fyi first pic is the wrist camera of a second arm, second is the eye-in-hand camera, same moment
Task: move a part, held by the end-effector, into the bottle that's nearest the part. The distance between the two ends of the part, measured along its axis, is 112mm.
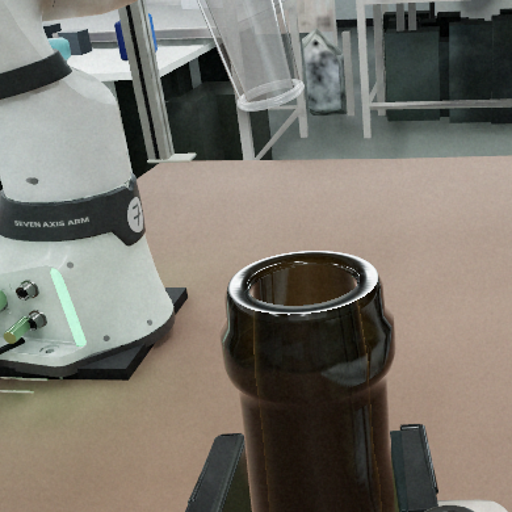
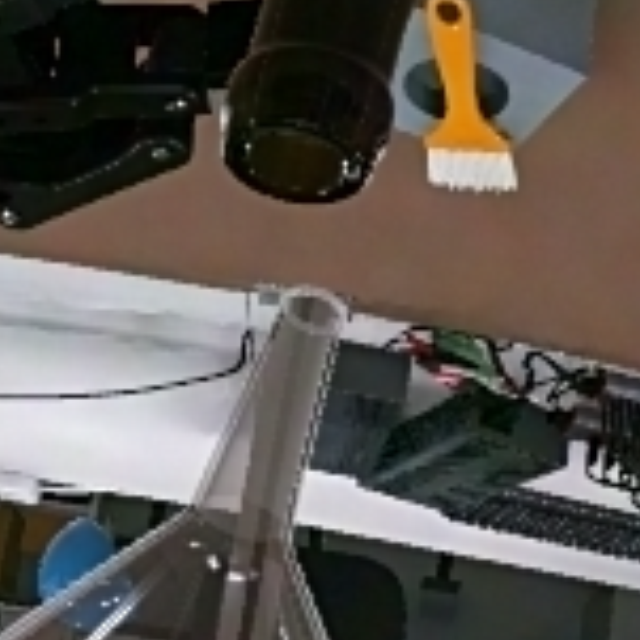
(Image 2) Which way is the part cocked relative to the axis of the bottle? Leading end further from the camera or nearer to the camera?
Further
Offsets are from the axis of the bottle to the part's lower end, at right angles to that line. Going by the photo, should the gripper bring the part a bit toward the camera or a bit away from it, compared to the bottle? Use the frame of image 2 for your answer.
A bit away from the camera, 5.0 mm.
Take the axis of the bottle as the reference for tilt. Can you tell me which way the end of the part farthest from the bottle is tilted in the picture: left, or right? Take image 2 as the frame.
Left
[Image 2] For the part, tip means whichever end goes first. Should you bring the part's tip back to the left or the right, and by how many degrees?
The left, 7°
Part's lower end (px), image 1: (272, 99)
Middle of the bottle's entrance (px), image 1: (303, 280)
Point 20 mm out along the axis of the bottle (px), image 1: (292, 174)
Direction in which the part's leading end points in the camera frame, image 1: [0.24, 0.81, 0.53]
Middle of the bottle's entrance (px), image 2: (294, 165)
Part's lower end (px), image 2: (314, 306)
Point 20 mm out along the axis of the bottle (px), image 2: (272, 255)
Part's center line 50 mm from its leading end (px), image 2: (226, 559)
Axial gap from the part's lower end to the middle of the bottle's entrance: 30.9 mm
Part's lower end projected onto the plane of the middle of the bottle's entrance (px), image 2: (346, 161)
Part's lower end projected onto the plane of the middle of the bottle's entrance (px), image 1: (289, 259)
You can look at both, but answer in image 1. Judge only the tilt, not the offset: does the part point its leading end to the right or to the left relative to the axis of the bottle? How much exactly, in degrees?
Right, 12 degrees
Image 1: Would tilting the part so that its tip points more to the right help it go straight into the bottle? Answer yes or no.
no
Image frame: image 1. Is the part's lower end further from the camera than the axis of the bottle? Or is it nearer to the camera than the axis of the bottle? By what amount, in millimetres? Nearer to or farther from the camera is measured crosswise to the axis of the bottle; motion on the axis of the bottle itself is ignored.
Further, 10.4 mm
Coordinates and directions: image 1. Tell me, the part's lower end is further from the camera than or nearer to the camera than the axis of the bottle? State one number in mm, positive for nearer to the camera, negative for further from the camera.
-10.4
